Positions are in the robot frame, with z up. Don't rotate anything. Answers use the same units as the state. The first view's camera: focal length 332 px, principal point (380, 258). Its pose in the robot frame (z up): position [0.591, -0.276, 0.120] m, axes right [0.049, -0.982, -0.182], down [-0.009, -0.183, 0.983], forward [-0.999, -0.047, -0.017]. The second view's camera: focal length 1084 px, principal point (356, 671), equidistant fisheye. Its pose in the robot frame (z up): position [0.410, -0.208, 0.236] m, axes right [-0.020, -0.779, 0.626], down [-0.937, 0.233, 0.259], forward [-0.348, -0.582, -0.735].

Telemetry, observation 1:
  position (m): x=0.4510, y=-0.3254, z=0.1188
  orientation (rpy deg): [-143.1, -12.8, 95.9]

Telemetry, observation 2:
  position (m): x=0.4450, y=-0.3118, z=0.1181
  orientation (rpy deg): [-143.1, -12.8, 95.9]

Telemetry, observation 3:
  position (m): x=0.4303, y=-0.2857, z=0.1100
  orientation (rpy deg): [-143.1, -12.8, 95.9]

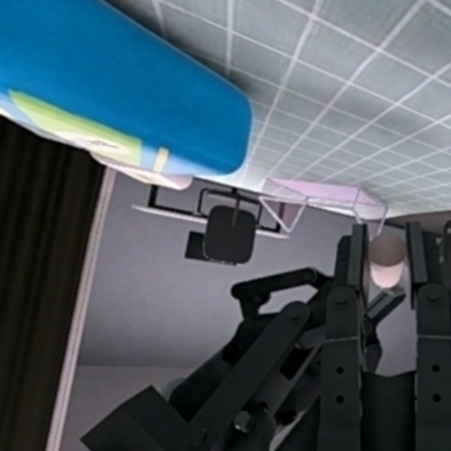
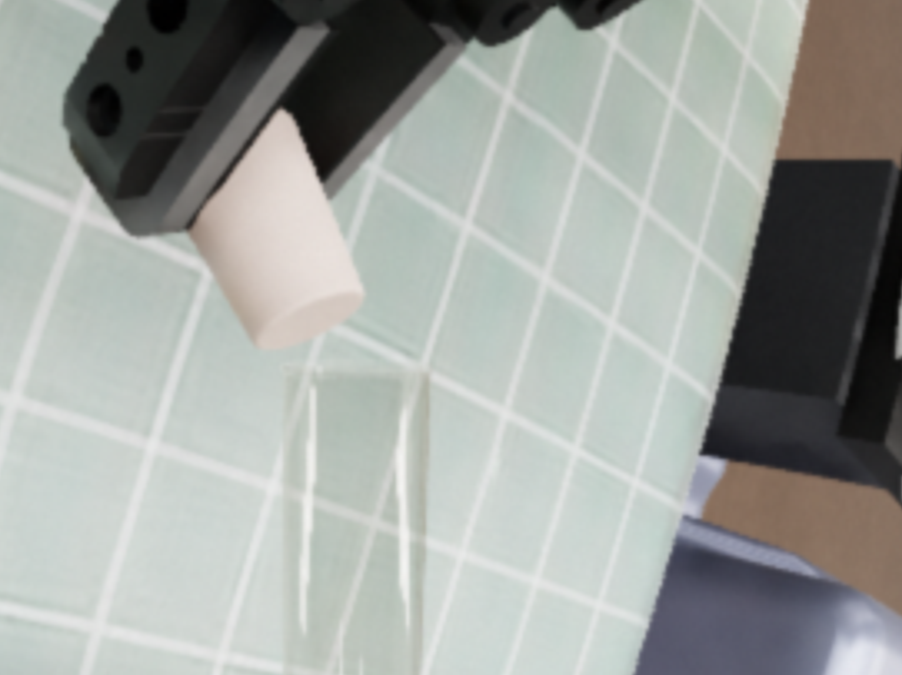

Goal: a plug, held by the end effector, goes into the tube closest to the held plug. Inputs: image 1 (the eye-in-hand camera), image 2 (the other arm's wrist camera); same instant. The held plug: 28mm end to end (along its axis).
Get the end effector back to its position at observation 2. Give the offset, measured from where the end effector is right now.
x=0.0147, y=-0.0261, z=0.0081
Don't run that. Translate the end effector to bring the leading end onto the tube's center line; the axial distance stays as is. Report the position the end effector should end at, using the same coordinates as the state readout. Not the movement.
x=0.4300, y=-0.2922, z=0.1112
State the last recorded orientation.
[-143.1, -12.8, 95.9]
